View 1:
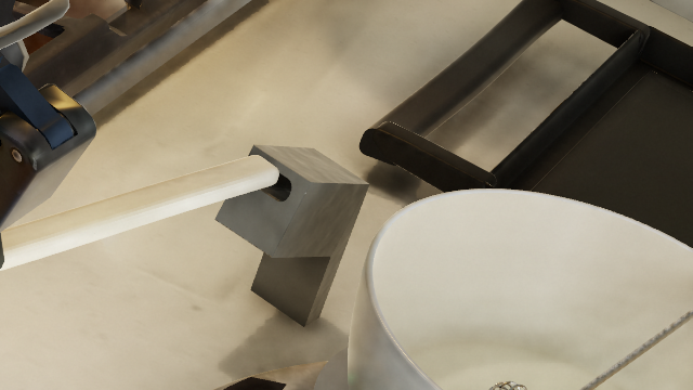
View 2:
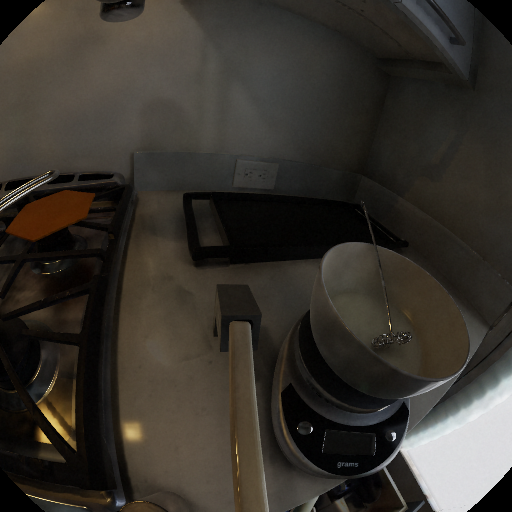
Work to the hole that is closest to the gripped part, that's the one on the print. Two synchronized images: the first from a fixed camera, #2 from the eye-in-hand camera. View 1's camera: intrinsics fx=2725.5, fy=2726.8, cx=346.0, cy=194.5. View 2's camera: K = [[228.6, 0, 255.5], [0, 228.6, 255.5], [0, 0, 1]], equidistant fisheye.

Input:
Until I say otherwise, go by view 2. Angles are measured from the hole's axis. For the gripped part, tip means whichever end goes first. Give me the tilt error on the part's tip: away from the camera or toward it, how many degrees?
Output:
Toward the camera, 16°
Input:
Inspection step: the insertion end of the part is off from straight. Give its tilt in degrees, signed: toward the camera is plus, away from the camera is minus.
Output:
16°
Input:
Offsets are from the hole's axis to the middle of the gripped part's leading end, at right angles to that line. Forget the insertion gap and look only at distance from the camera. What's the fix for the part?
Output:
Move it away from the camera.
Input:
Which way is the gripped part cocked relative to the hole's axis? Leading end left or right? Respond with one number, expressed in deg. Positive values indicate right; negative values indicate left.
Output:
11
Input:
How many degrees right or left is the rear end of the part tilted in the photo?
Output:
11° left.
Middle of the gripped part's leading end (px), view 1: (268, 168)
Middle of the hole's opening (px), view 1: (273, 184)
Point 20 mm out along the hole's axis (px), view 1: (251, 183)
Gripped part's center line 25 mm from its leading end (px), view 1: (226, 181)
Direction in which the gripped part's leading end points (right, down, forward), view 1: [0.62, -0.22, 0.75]
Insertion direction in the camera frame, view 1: [0.42, 0.01, 0.91]
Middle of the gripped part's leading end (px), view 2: (239, 322)
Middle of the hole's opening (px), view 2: (242, 325)
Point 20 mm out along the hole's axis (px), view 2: (247, 341)
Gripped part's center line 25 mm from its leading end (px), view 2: (240, 353)
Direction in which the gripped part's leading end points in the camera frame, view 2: [-0.07, -0.57, 0.82]
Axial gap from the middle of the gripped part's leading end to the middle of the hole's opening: 5 mm
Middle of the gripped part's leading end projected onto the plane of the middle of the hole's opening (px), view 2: (238, 319)
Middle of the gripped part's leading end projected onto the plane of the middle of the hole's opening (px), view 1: (273, 168)
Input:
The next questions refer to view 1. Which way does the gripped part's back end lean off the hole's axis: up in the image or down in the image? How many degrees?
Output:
14° down
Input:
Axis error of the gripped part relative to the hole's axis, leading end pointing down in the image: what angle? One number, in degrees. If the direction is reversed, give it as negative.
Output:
-14
